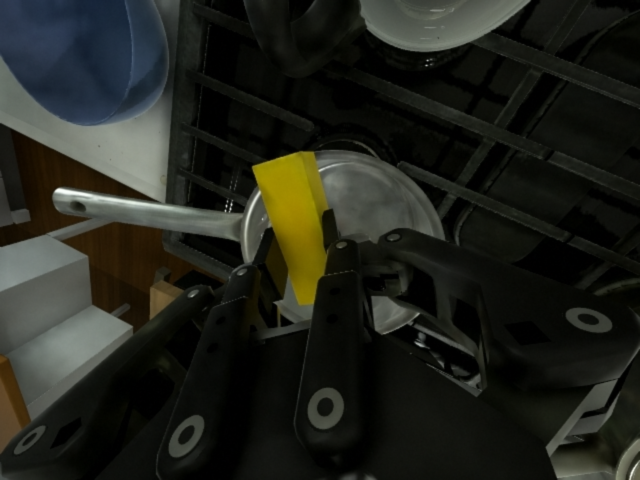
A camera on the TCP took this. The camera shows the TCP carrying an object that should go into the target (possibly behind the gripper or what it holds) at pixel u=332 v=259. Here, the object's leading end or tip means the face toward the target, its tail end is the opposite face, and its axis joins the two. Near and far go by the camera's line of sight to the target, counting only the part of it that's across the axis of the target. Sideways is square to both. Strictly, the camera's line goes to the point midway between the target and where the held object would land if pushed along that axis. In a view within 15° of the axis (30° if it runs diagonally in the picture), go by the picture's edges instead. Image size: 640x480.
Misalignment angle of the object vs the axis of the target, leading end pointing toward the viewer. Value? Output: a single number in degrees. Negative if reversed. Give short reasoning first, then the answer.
Leading end at [311, 223]
20 mm back along its center line: [302, 234]
If it were straight, that would be at [301, 235]
The difference has a component of 1.7 px toward the viewer
At about 1.63 px/mm, that's 1.7 / 1.63 = 1.0 mm
Its tail end leans asin(1.0 / 20) = 3° that way, so its leading end points away from the viewer
=> -3
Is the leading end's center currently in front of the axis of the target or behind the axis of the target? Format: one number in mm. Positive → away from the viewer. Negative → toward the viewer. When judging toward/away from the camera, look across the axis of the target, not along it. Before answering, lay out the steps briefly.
Leading end at [311, 223], target at [332, 259]
Gap along the axis ≈ 24.6 mm
Pushed straight in, it lands at [321, 212]
Its miss has a component of 34.6 px toward the viewer
Scale that way ≈ 1.23 px/mm
Offset = 34.6 / 1.23 = 28.1 mm
=> -28.1
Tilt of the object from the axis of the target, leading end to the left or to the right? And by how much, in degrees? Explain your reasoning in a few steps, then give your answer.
Leading end at [311, 223]
20 mm back along its center line: [302, 234]
If it were straight, that would be at [301, 235]
The difference has a component of 0.3 px to the right
At about 1.84 px/mm, that's 0.3 / 1.84 = 0.2 mm
Its tail end leans asin(0.2 / 20) = 1° that way, so its leading end points to the left
=> Left, 1°
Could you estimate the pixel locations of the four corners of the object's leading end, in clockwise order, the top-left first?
[272, 163], [313, 150], [347, 278], [309, 283]
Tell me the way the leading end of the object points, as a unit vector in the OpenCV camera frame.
[0.21, -0.34, 0.92]
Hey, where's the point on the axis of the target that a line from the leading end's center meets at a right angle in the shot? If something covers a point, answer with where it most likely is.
[325, 276]
